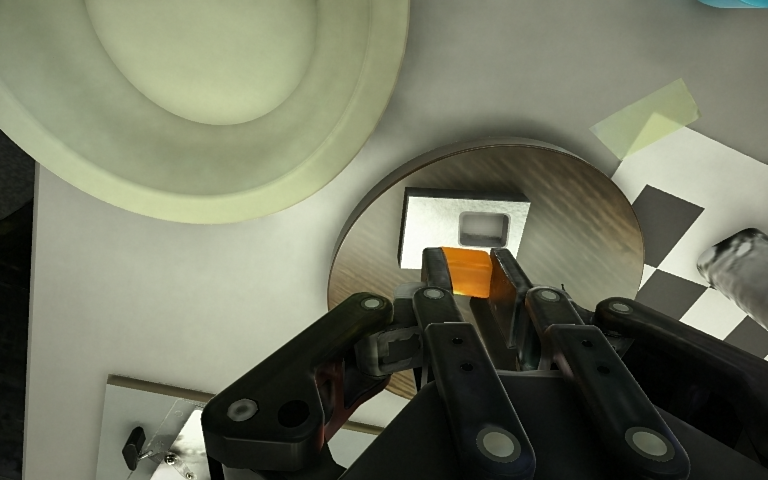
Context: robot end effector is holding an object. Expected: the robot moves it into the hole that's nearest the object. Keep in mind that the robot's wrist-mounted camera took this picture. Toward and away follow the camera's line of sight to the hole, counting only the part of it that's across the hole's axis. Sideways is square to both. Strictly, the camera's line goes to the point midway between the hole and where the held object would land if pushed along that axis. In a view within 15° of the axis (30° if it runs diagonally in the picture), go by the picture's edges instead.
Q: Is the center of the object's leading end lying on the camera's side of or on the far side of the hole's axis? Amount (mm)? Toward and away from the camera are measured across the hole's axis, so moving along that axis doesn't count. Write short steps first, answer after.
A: Leading end at x=461, y=263, hole at x=484, y=230
Gap along the axis ≈ 27.6 mm
Pushed straight in, it lands at x=448, y=231
Its miss has a component of 15.0 px towards the camera
Scale that way ≈ 1.86 px/mm
Offset = 15.0 / 1.86 = 8.1 mm
Answer: 8.1 mm to the camera's side
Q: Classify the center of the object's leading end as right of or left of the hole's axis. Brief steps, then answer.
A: Leading end at x=461, y=263, hole at x=484, y=230
Gap along the axis ≈ 27.6 mm
Pushed straight in, it lands at x=448, y=231
Its miss has a component of 32.5 px left
Scale that way ≈ 2.2 px/mm
Offset = 32.5 / 2.2 = 14.8 mm
Answer: Left
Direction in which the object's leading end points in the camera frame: [0.09, -0.52, 0.85]
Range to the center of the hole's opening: 20.4 cm
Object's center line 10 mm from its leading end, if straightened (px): x=467, y=276
